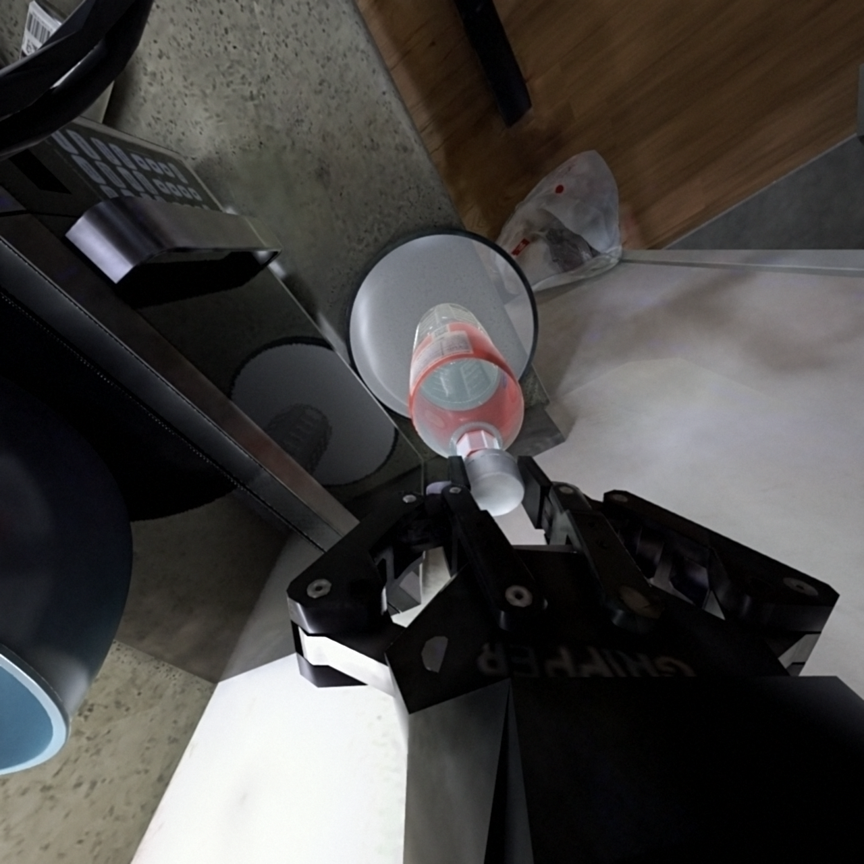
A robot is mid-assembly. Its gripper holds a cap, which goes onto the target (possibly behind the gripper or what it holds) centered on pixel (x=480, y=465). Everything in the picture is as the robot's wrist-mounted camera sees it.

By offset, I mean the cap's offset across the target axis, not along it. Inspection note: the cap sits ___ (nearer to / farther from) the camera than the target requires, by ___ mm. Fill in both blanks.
Farther from, 2 mm
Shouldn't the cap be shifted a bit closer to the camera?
Yes
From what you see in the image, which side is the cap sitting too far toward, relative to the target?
The right
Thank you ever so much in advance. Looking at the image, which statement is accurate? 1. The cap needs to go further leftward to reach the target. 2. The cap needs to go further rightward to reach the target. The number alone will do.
1
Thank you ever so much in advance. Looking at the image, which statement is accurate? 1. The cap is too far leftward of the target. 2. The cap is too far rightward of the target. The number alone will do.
2
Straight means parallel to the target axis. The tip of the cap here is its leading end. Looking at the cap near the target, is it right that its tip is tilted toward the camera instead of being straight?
Yes
